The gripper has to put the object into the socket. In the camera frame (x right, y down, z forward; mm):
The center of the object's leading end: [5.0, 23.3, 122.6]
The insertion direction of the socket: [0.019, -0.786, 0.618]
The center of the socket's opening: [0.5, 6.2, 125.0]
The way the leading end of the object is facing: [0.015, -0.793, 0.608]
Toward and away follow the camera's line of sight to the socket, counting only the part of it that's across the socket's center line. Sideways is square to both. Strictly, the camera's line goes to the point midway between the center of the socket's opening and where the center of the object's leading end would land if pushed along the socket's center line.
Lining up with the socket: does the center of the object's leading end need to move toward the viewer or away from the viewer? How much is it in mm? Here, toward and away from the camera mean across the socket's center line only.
9 mm toward
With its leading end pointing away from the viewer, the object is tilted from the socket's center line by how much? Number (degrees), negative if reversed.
-1
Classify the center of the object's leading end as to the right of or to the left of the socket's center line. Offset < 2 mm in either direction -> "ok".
Right
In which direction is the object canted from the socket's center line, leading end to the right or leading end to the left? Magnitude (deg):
0°
